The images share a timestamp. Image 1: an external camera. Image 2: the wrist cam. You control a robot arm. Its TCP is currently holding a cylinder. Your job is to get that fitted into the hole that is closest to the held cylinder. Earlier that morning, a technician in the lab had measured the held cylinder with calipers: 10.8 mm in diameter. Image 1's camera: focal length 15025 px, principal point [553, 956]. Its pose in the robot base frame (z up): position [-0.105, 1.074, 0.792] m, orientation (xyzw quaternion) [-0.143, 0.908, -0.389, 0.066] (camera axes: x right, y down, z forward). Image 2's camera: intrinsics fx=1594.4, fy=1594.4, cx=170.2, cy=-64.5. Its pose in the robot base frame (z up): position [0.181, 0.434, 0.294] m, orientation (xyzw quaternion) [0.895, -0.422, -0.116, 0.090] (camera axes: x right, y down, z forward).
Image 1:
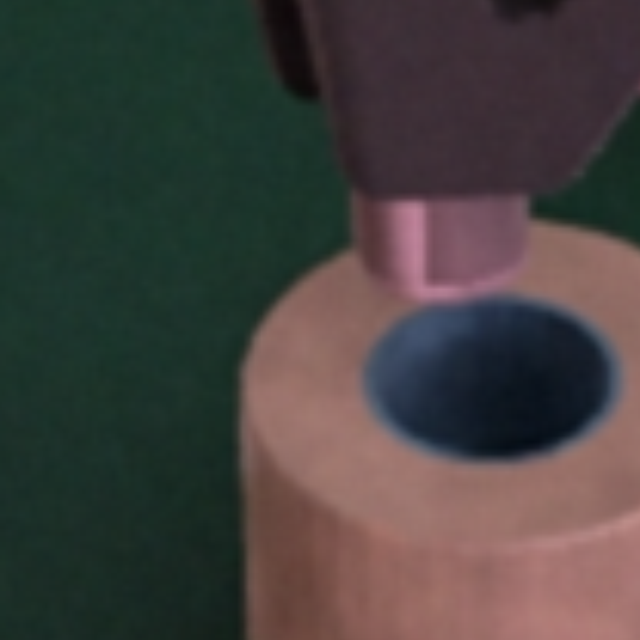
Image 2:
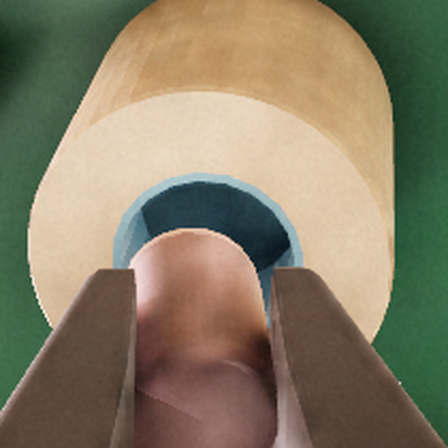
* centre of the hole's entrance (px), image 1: [492, 378]
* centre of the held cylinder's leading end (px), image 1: [444, 266]
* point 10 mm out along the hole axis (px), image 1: [491, 259]
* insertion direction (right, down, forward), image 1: [0.01, 0.72, 0.69]
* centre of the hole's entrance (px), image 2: [207, 261]
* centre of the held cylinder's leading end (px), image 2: [190, 286]
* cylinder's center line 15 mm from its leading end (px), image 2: [199, 389]
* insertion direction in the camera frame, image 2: [0.13, -0.26, 0.96]
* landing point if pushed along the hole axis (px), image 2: [205, 227]
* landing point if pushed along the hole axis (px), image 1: [446, 392]
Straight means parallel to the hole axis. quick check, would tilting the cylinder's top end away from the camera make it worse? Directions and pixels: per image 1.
yes
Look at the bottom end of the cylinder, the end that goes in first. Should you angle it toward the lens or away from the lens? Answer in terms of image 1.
away
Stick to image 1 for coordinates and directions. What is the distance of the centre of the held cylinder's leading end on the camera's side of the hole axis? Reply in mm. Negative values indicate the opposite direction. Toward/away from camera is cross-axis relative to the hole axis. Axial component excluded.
+1
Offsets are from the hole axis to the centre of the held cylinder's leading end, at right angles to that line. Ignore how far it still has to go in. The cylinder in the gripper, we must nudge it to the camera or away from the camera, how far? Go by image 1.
Away from the camera, 1 mm.
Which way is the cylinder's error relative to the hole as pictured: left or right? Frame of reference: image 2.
Left
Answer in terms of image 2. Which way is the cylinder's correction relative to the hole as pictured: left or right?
Right
